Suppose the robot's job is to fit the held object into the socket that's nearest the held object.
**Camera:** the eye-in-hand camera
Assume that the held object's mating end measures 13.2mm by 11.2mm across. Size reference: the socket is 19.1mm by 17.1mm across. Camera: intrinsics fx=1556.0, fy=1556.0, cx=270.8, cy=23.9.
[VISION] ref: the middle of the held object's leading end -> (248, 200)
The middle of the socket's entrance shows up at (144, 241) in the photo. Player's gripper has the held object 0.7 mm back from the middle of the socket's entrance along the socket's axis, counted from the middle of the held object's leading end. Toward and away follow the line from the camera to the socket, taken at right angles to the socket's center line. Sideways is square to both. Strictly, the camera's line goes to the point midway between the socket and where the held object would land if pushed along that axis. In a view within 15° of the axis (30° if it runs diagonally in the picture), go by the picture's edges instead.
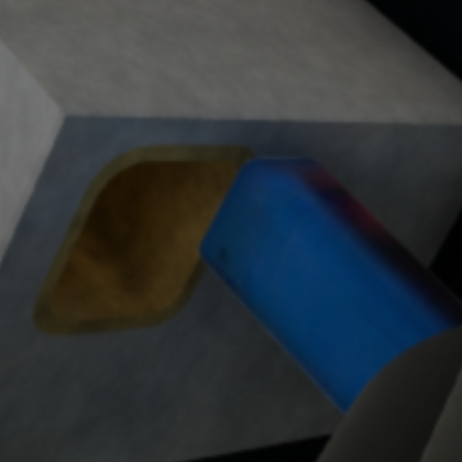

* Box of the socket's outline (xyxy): [50, 160, 238, 320]
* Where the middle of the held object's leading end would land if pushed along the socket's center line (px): (244, 196)
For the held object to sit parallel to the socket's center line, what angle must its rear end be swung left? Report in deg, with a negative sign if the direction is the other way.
1
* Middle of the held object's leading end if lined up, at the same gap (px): (148, 245)
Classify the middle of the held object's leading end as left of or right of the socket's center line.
Right
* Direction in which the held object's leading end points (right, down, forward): [-0.58, -0.52, 0.63]
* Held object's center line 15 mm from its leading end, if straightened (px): (338, 295)
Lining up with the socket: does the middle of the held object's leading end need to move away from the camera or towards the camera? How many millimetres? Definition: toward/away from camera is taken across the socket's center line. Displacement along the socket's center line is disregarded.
5.9 mm towards
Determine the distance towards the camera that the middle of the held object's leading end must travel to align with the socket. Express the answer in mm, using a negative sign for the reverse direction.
5.9
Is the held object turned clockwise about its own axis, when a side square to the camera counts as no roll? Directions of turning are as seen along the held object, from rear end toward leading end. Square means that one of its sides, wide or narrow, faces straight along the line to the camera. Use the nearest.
No
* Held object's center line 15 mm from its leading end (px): (339, 294)
